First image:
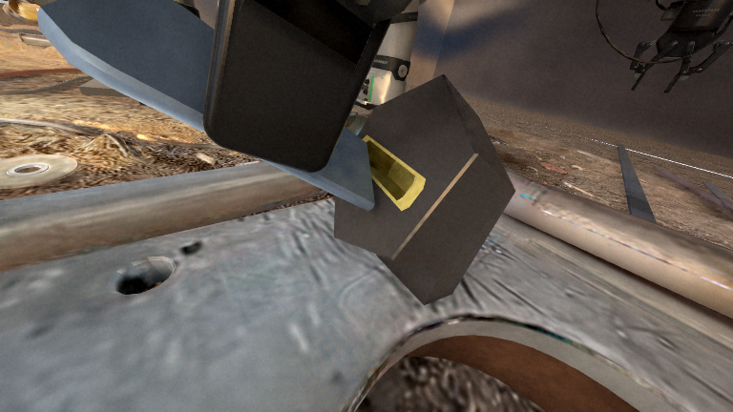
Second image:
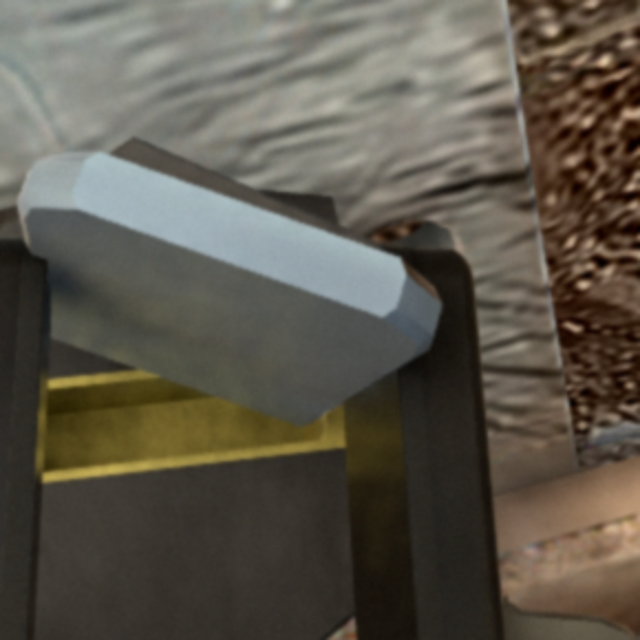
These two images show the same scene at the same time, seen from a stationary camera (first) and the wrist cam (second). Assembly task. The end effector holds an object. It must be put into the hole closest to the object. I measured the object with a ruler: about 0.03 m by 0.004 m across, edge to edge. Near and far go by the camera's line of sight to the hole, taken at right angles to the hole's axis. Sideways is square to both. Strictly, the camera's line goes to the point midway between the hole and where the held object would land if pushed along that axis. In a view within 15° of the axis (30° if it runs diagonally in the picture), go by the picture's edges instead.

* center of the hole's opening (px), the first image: (380, 165)
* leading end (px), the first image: (366, 173)
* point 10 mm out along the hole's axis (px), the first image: (357, 151)
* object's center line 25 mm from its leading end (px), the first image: (300, 132)
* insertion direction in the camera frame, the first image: [0.75, 0.31, 0.58]
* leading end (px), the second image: (181, 364)
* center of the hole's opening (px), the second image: (163, 417)
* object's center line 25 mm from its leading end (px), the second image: (197, 327)
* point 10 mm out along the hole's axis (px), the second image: (168, 400)
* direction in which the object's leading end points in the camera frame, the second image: [-0.09, 0.32, 0.94]
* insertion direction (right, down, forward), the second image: [-0.09, 0.39, 0.92]
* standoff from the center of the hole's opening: 2 mm
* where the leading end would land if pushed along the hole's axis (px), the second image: (180, 366)
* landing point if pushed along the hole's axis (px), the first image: (369, 175)
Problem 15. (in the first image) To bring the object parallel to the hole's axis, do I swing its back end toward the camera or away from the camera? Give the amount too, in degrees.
1° away
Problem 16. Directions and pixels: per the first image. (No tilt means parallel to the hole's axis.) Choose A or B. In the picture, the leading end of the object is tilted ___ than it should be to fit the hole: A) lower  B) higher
A
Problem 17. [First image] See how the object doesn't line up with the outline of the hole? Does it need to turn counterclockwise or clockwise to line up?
counterclockwise
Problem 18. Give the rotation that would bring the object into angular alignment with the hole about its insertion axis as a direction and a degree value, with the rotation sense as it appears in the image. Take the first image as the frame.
anticlockwise 25 deg
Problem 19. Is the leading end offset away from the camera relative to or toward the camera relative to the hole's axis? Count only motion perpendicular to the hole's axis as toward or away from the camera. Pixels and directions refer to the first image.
away
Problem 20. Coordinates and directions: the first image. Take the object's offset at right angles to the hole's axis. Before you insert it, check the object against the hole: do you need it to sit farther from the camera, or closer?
Closer
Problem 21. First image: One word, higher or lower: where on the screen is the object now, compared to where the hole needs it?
lower
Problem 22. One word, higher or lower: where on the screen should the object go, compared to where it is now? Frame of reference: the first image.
higher
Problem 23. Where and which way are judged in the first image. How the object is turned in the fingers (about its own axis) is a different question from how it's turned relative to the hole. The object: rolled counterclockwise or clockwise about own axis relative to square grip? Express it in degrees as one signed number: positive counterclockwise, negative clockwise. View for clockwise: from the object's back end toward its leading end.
-18
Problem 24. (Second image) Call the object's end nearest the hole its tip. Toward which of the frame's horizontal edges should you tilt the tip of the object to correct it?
Toward the bottom edge
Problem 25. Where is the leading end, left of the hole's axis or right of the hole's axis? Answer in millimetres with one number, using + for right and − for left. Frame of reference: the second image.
2
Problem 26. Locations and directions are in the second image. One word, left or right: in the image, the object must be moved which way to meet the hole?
left
